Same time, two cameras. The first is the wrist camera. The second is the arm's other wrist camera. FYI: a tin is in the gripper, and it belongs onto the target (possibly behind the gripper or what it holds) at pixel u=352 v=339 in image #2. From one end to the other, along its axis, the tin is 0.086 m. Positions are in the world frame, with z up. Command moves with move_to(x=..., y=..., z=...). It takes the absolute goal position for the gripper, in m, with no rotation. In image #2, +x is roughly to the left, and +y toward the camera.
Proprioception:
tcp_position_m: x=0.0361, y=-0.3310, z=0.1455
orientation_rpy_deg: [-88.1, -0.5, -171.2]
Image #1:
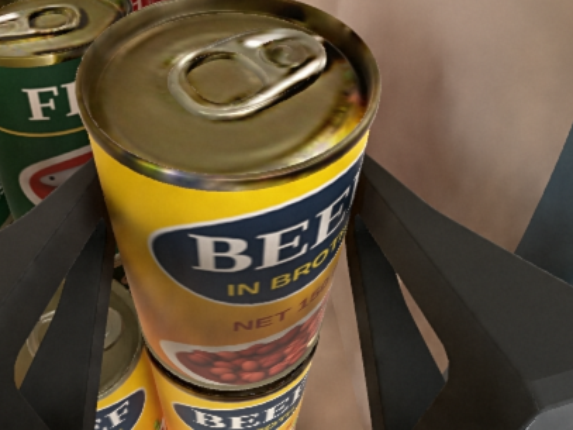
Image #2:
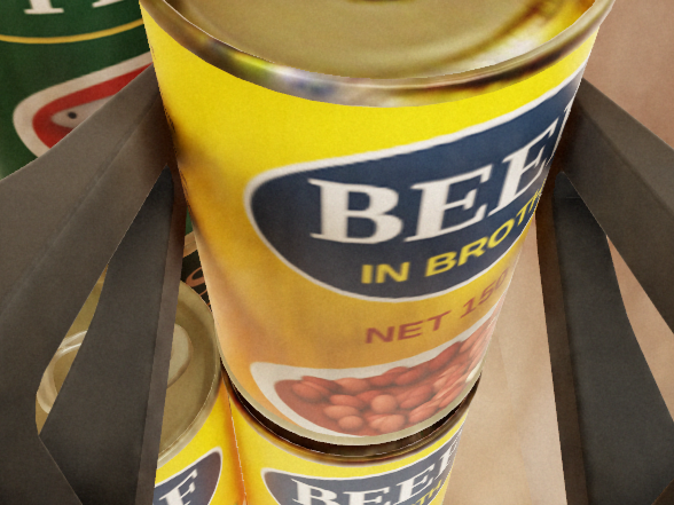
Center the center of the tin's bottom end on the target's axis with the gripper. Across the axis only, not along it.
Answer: move_to(x=0.0362, y=-0.3312, z=0.1455)

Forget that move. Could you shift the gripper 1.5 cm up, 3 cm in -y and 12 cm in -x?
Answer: move_to(x=-0.0839, y=-0.3610, z=0.1605)

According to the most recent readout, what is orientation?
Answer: [-88.1, -0.5, -171.2]
